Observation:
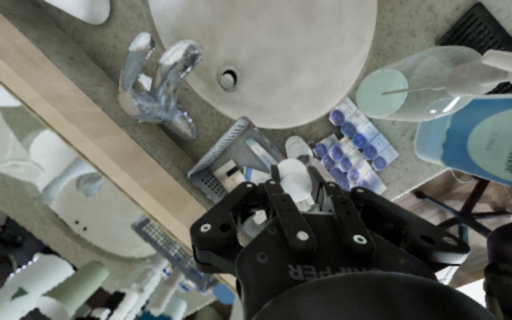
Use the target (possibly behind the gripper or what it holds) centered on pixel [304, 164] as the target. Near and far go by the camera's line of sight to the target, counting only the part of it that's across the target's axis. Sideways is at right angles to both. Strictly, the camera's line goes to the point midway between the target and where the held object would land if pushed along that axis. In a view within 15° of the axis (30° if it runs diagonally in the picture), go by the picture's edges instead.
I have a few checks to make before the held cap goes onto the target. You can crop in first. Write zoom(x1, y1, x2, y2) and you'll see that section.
zoom(230, 120, 330, 220)
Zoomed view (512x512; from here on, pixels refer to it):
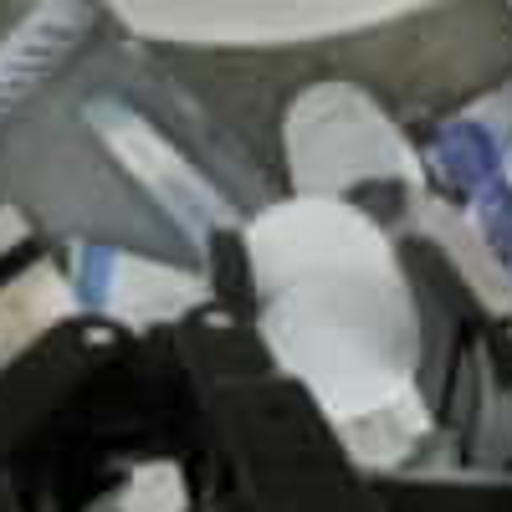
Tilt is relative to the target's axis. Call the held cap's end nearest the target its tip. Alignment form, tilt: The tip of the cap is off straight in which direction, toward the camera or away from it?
The tip is off straight by 5° toward the camera.
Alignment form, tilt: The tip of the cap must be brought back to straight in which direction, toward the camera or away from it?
The tip must be brought back 5° away from the camera.
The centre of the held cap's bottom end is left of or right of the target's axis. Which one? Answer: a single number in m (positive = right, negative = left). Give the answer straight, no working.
-0.0181
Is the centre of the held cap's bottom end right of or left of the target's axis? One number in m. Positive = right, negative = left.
-0.0181
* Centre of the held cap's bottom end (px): (308, 267)
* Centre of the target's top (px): (380, 228)
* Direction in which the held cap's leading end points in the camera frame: [0.07, -0.36, 0.93]
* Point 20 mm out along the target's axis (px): (395, 257)
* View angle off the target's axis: 21 deg
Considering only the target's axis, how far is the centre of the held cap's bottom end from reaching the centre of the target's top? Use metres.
Unclear from this far: probably 0.0140 to 0.0350 m. A closer look would settle it.
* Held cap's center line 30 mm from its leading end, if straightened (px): (321, 326)
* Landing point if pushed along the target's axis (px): (301, 237)
